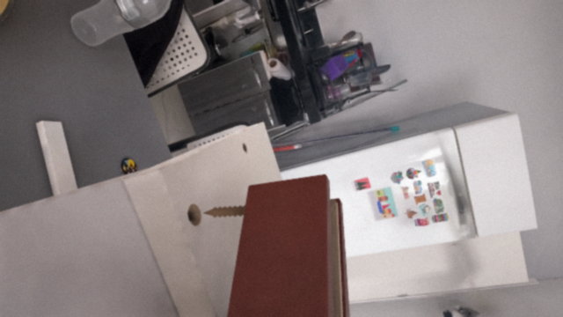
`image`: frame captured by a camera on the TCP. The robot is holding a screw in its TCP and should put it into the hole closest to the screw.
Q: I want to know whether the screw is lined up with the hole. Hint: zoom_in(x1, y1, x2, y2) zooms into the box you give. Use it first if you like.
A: zoom_in(150, 160, 250, 260)
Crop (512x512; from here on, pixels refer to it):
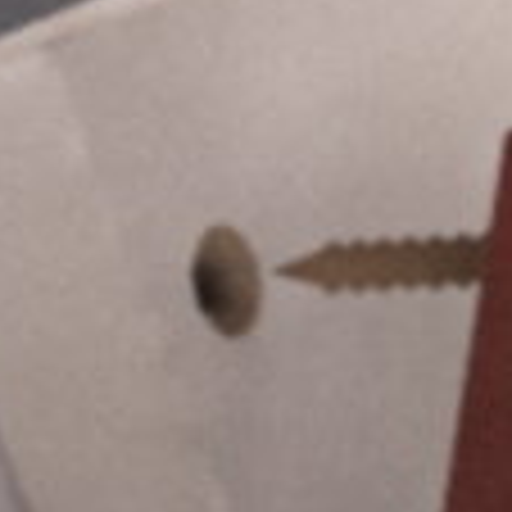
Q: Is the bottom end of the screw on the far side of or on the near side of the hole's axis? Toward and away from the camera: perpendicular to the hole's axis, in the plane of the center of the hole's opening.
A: near side
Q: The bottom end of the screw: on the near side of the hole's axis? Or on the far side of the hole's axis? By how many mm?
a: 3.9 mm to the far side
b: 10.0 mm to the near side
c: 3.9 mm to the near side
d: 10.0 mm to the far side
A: c
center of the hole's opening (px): [228, 281]
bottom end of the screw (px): [268, 271]
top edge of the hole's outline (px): [218, 232]
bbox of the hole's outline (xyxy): [198, 233, 256, 330]
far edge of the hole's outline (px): [255, 275]
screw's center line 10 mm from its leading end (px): [408, 263]
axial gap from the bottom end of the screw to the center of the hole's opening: 5.8 mm
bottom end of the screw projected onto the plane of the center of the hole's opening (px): [192, 288]
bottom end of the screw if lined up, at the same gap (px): [301, 264]
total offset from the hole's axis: 3.9 mm
